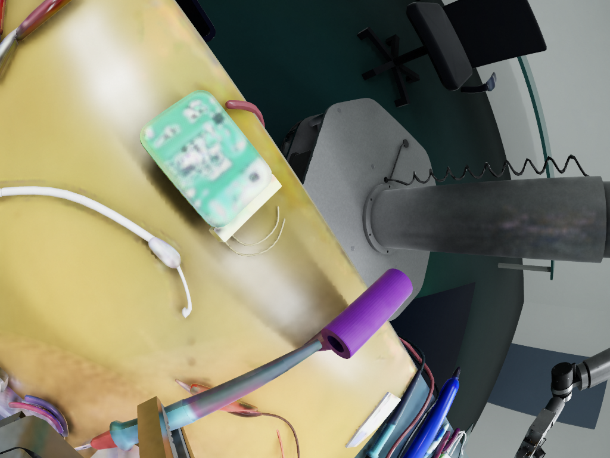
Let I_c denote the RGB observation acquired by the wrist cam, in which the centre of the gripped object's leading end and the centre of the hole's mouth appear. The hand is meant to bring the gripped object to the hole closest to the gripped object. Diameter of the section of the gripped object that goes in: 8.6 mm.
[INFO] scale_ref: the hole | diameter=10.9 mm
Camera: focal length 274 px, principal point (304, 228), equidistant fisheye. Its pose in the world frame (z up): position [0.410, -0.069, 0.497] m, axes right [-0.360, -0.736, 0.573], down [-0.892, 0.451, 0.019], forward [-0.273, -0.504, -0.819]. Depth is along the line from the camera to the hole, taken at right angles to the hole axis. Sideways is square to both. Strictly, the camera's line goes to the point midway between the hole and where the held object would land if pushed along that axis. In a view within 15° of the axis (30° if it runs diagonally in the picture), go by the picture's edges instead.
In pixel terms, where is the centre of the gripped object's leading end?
(319, 343)
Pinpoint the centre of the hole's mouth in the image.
(335, 344)
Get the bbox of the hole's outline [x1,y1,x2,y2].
[327, 335, 343, 352]
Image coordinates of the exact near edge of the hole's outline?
(338, 341)
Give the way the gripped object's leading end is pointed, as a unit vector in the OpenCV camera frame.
[0.85, -0.39, 0.36]
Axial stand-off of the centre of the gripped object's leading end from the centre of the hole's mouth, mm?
4 mm
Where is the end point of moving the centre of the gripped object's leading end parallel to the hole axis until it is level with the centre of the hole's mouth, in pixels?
(325, 338)
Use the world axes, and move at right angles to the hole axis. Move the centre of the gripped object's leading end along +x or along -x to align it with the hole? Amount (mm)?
1 mm -x
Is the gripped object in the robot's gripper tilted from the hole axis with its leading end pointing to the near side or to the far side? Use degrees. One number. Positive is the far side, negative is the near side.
-6
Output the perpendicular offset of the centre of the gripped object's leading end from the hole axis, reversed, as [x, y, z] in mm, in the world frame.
[-0.9, 0.0, 7.3]
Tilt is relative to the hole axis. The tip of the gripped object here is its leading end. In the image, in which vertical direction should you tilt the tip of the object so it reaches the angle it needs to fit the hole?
Up
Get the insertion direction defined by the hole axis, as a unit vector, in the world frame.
[0.00, -1.00, 0.00]
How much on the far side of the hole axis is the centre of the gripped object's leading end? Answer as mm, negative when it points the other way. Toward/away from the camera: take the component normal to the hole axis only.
5
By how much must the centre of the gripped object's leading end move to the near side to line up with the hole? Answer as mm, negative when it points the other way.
5
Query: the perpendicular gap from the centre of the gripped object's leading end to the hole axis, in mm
7
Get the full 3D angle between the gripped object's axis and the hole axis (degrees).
11
